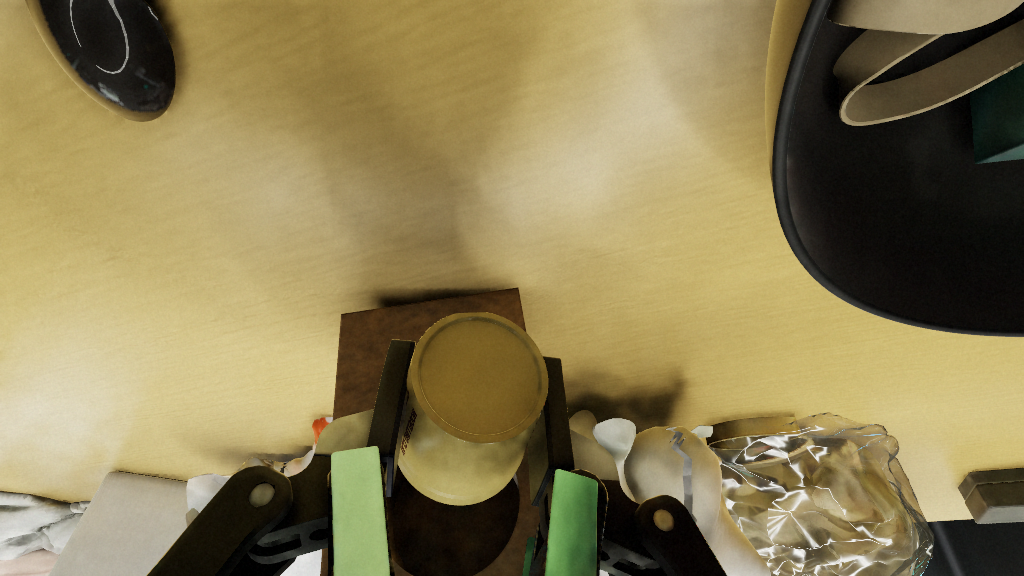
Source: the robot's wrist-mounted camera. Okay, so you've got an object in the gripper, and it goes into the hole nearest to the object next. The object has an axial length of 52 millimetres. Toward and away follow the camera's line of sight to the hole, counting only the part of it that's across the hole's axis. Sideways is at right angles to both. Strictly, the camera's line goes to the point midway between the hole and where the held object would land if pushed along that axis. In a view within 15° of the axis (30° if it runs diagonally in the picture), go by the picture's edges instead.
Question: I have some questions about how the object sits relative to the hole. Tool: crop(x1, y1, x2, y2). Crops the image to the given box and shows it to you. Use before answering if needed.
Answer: crop(320, 236, 660, 576)
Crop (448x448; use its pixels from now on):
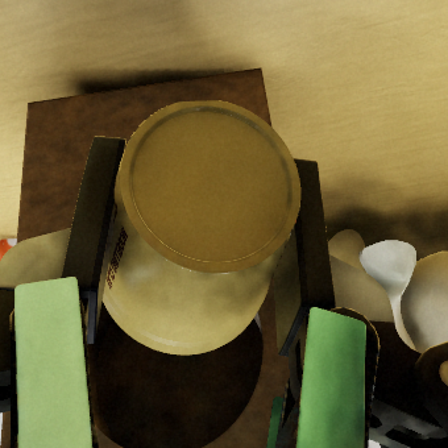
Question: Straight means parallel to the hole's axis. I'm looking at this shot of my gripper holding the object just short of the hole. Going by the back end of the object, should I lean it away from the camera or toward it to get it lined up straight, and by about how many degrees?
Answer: Away from the camera, 9°
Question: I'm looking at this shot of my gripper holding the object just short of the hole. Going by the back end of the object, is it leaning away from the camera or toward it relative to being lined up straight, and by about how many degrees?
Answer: Toward the camera, 9°
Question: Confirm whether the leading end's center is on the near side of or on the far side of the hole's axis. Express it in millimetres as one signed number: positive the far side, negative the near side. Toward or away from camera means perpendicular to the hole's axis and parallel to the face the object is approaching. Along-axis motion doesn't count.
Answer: 11.4
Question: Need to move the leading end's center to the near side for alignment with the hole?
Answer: yes
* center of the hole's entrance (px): [167, 344]
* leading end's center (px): [183, 259]
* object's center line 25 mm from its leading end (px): [195, 223]
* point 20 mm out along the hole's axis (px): [153, 321]
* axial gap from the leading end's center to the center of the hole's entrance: 17.4 mm
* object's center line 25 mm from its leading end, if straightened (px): [166, 219]
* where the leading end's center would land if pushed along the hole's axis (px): [192, 282]
